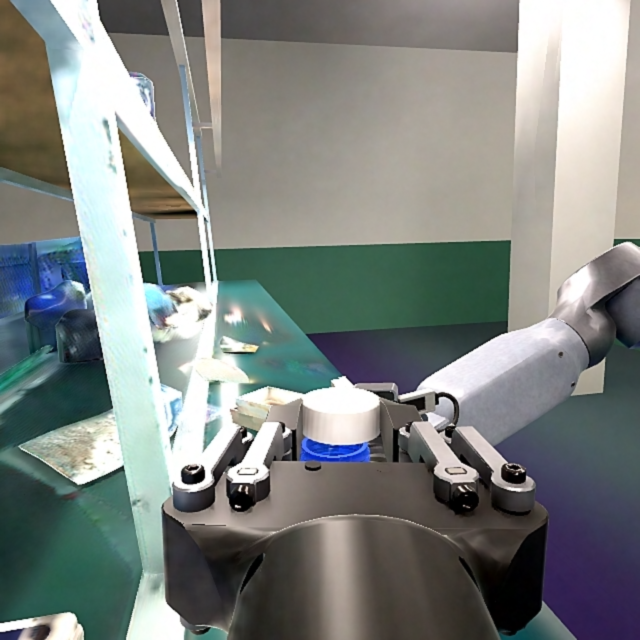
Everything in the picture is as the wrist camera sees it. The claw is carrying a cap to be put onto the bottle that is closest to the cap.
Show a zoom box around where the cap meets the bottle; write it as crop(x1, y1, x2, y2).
crop(280, 360, 420, 500)
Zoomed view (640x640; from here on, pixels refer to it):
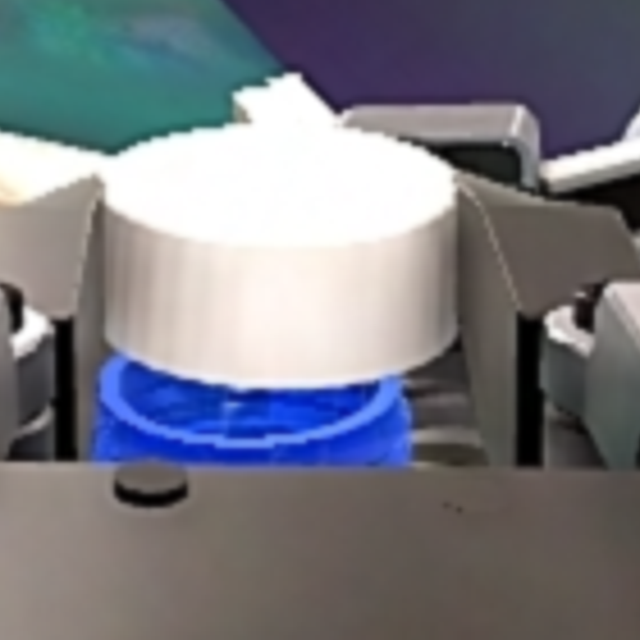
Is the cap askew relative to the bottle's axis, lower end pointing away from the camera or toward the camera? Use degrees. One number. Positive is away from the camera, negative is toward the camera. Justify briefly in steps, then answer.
Lower end at (277, 318)
10 mm back along its center line: (278, 223)
If it were straight, that would be at (275, 223)
The difference has a component of 0.5 px away from the camera
At about 3.42 px/mm, that's 0.5 / 3.42 = 0.1 mm
Its top leans asin(0.1 / 10) = 1° that way, so its lower end points toward the camera
Final answer: -1
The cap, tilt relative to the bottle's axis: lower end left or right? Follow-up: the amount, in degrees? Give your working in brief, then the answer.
Lower end at (277, 318)
10 mm back along its center line: (278, 223)
If it were straight, that would be at (275, 223)
The difference has a component of 2.4 px right
At about 9.93 px/mm, that's 2.4 / 9.93 = 0.2 mm
Its top leans asin(0.2 / 10) = 1° that way, so its lower end points left
Final answer: 1° left
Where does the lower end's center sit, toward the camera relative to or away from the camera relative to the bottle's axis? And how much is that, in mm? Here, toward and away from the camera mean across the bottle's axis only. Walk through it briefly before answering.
Lower end at (277, 318), bottle at (248, 379)
Gap along the axis ≈ 3.6 mm
Pushed straight on, it lands at (278, 352)
Its miss has a component of 26.8 px away from the camera
Scale that way ≈ 4.06 px/mm
Offset = 26.8 / 4.06 = 6.6 mm
Final answer: 6.6 mm away
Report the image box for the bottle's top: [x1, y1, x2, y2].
[96, 320, 401, 447]
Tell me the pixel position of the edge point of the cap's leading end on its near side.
(281, 391)
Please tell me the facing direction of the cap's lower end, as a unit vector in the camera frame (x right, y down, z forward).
[0.00, 0.99, 0.15]
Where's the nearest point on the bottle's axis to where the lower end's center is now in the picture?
(247, 344)
